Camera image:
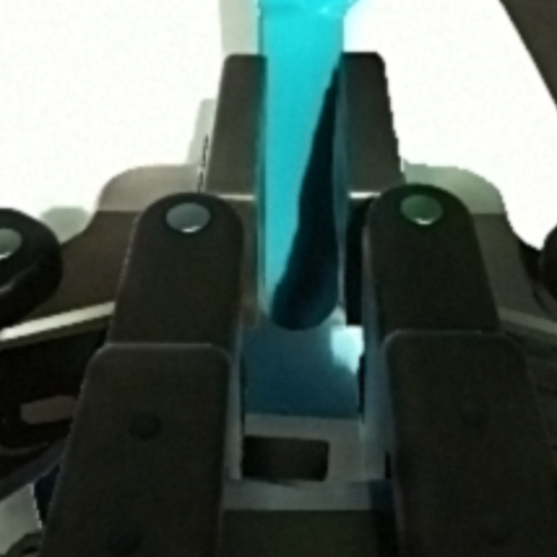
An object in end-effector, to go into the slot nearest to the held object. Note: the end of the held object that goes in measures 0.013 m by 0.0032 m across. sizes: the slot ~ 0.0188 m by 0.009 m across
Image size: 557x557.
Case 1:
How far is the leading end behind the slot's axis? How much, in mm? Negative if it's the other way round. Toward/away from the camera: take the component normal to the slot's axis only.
0.5
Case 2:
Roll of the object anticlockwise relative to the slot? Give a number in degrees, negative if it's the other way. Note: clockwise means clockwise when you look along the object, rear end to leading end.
11.5
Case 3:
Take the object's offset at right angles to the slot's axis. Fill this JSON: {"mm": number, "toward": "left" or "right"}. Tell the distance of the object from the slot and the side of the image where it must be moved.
{"mm": 4.1, "toward": "left"}
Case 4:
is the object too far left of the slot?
no
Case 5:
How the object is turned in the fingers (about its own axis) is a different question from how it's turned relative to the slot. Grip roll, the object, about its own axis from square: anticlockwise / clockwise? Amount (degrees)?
anticlockwise, 6.3°
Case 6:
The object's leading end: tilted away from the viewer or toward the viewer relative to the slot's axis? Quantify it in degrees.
toward, 4.0°
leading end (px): [298, 326]
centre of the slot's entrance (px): [275, 457]
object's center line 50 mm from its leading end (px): [300, 39]
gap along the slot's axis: 27.1 mm
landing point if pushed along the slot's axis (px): [298, 454]
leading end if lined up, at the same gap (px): [274, 329]
